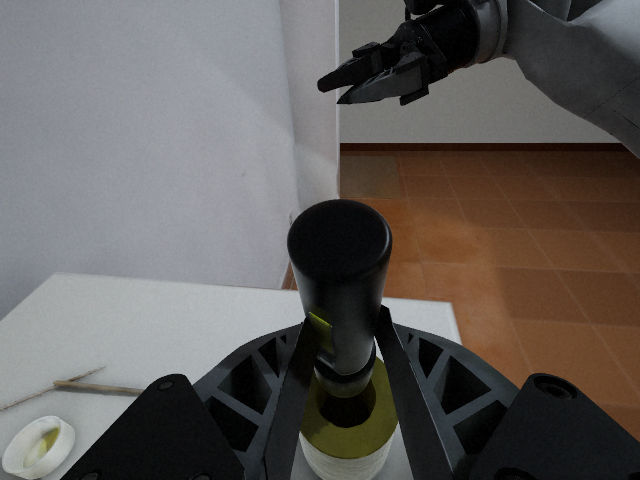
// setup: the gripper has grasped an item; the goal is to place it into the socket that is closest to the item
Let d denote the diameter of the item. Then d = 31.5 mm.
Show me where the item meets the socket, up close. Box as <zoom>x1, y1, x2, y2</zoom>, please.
<zoom>150, 160, 470, 480</zoom>
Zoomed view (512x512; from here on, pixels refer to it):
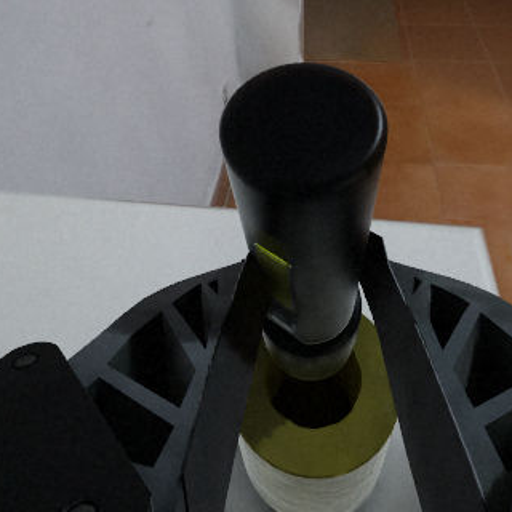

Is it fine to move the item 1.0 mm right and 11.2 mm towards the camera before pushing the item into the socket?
No. Swing the item's top 12.2° away from the camera, pivoting on its bottom. Then make that move, and guide it straight in.

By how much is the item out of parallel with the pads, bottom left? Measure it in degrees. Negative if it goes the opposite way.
0.2

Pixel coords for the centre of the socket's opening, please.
(312, 373)

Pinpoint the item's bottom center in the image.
(309, 333)

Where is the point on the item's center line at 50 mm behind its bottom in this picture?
(307, 282)

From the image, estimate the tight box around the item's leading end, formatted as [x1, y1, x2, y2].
[266, 289, 353, 381]

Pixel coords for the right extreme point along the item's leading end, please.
(353, 335)

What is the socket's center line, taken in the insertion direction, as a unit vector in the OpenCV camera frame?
[0.05, 0.77, 0.64]

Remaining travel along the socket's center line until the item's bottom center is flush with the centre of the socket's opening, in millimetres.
5.9 mm

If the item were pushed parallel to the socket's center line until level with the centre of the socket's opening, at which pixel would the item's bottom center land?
(309, 341)
